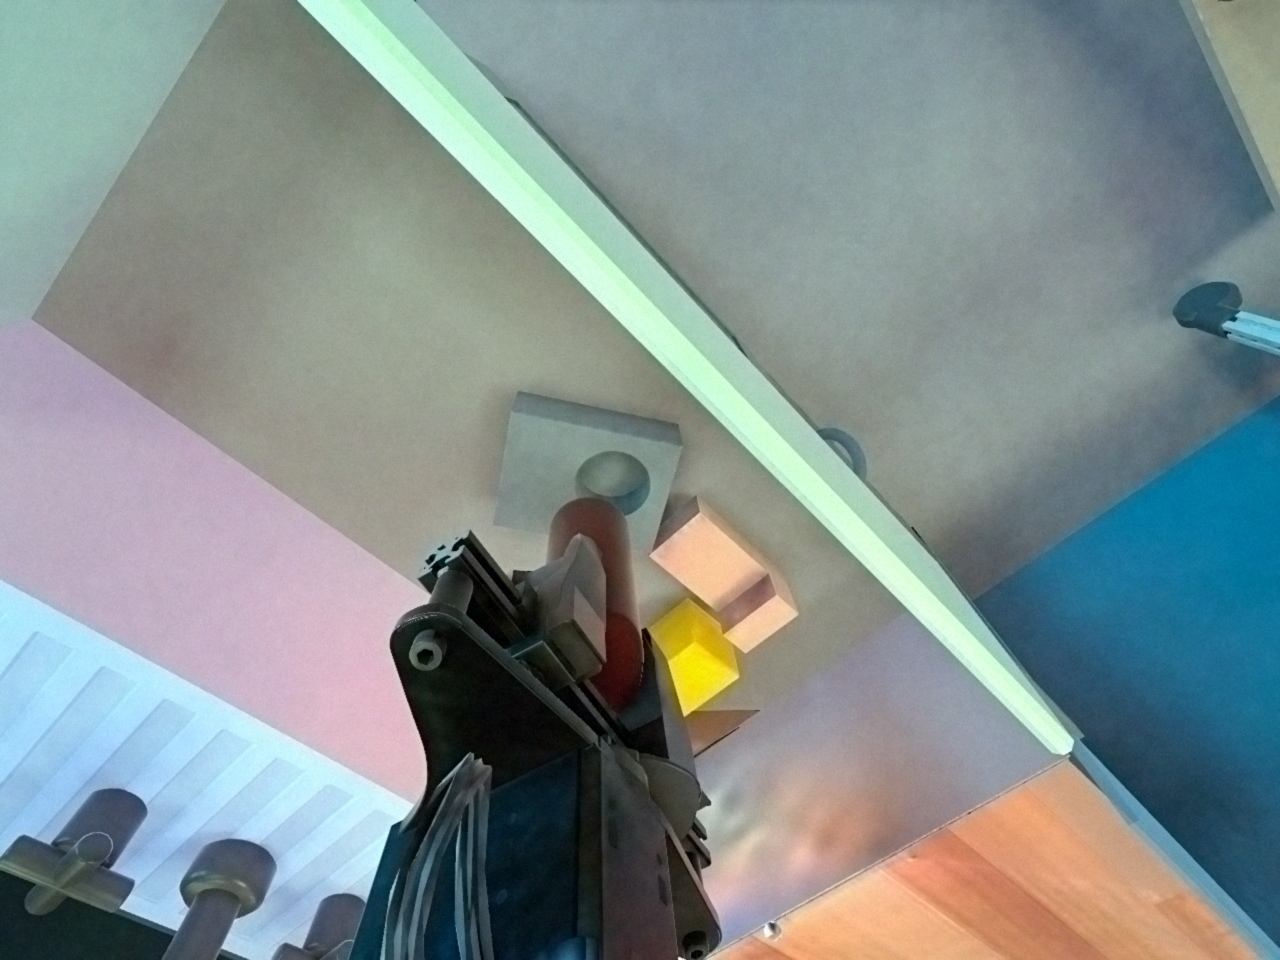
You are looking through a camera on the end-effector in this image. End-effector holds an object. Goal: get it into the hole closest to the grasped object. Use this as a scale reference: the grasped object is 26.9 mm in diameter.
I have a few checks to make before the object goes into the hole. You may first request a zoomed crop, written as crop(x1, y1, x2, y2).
crop(470, 380, 700, 610)
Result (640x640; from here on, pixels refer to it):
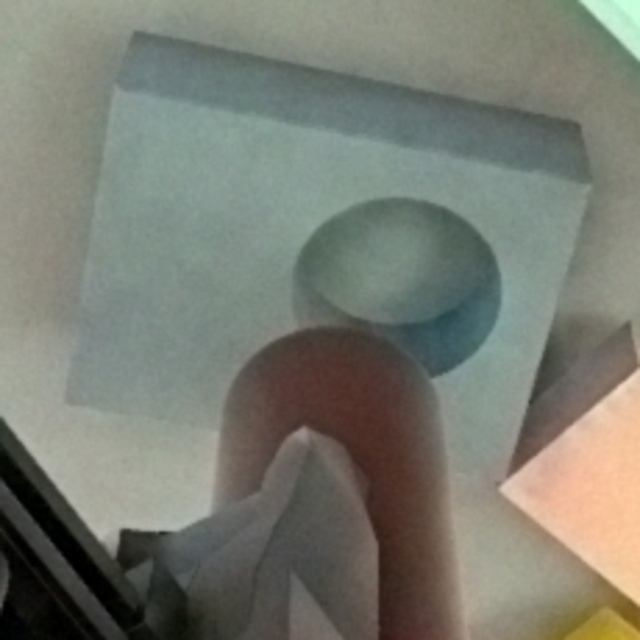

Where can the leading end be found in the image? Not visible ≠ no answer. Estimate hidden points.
(332, 423)

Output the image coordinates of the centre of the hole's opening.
(396, 293)

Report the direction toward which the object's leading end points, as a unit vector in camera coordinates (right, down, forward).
[-0.07, -0.40, 0.92]

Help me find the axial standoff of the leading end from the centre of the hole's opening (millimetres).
26

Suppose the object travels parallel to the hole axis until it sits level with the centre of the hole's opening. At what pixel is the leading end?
(338, 318)

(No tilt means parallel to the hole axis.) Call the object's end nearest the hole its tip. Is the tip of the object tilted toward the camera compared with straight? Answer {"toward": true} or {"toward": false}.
{"toward": false}

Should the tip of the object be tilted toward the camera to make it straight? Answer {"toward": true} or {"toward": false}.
{"toward": true}

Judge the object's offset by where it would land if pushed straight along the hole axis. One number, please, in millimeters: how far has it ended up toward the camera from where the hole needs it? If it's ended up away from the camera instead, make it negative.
-4 mm

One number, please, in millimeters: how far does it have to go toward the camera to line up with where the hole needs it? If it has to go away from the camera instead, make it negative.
+4 mm

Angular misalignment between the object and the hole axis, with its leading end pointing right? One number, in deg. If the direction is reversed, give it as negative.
-1.6

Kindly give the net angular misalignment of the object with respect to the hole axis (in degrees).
4.7
